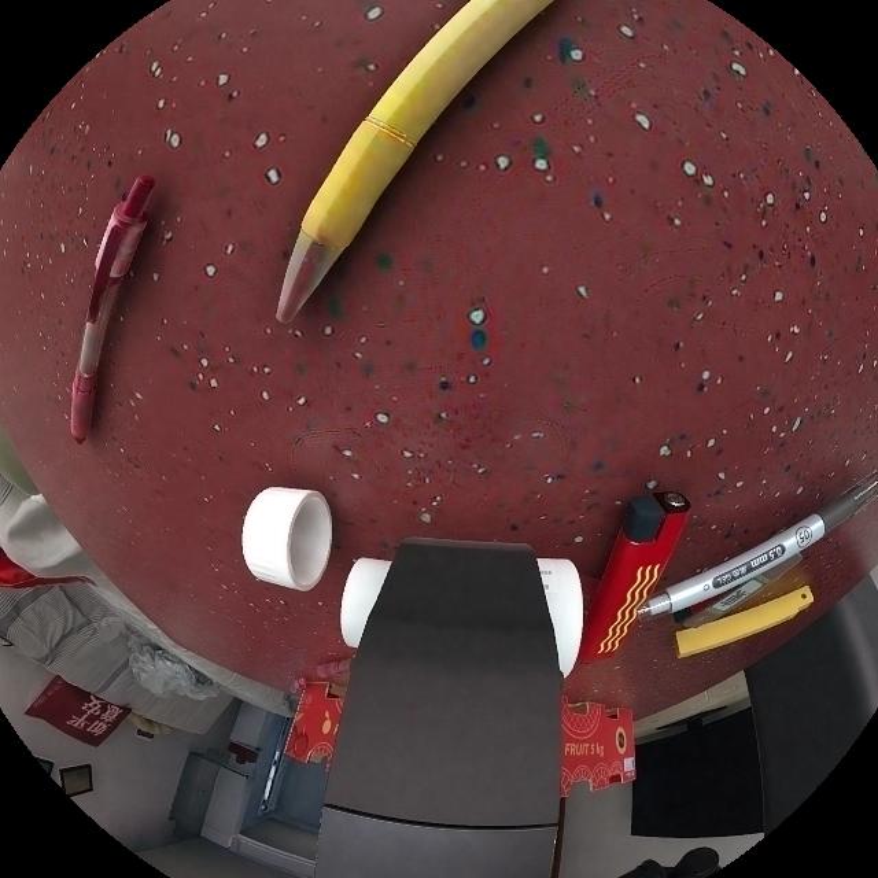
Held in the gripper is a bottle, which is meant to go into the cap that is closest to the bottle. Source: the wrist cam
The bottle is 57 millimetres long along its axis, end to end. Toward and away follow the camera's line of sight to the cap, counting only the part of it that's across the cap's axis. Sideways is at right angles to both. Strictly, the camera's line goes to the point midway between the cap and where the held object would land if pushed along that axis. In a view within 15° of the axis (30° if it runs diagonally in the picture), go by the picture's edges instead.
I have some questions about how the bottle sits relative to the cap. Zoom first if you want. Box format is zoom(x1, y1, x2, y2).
zoom(170, 330, 610, 770)
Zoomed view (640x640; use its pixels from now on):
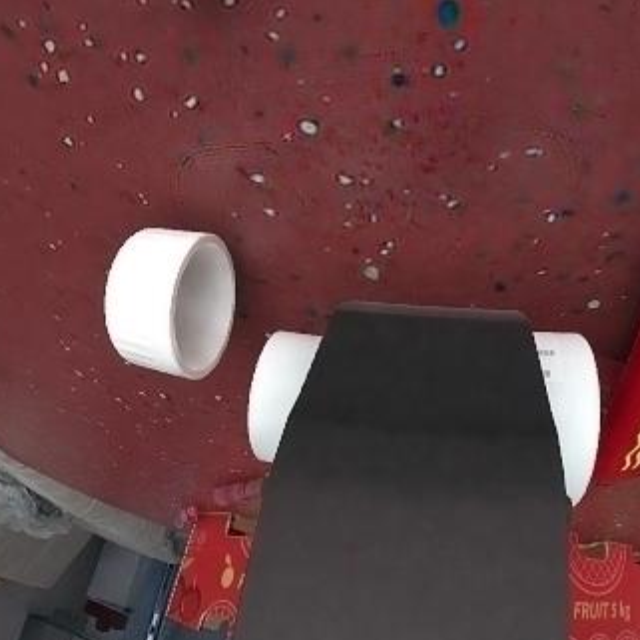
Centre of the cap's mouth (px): [206, 307]
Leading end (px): [274, 396]
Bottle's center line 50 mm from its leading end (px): [538, 420]
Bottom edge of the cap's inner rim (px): [196, 371]
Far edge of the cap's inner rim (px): [230, 315]
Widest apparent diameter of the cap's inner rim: 129 px
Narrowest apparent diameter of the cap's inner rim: 57 px
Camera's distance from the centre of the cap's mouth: 10.8 cm
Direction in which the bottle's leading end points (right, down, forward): [-0.99, -0.05, 0.14]
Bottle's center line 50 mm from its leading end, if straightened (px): [537, 419]
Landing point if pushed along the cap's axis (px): [198, 381]
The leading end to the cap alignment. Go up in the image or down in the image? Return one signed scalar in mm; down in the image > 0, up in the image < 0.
-15.4
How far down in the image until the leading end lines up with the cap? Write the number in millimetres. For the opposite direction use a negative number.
-15.4
